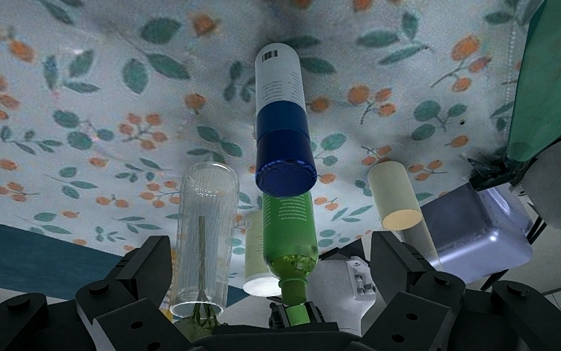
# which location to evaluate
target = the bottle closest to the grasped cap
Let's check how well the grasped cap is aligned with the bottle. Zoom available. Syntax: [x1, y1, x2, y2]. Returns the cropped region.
[240, 251, 340, 351]
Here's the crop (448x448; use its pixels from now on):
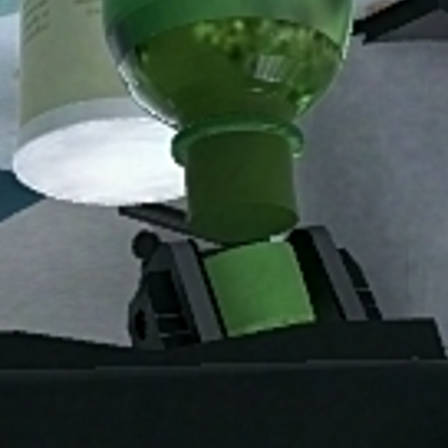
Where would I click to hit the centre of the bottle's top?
x=242, y=223
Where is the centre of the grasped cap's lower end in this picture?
x=232, y=266
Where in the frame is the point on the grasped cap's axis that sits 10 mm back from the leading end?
x=245, y=309
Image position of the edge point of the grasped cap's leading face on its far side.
x=233, y=283
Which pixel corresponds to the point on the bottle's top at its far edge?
x=244, y=242
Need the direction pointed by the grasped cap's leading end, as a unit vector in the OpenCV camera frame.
[-0.28, -0.76, 0.58]
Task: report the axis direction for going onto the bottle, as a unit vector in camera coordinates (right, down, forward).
[-0.05, -0.77, 0.63]
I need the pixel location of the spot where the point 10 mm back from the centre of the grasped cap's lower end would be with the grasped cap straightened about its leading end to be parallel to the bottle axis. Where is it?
x=235, y=311
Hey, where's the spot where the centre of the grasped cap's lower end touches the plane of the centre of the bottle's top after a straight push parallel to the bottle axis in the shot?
x=230, y=231
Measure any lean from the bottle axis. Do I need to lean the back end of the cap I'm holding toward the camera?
Yes.
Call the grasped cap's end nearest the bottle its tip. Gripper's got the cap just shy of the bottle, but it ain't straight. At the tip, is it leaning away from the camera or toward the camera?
Toward
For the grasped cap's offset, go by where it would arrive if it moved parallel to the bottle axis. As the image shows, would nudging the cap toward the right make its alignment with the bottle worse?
No
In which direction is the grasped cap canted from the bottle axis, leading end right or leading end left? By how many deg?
Left, 14°
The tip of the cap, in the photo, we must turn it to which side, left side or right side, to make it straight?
right
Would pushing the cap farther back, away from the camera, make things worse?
Yes
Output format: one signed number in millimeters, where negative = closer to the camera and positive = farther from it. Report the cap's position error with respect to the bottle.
5
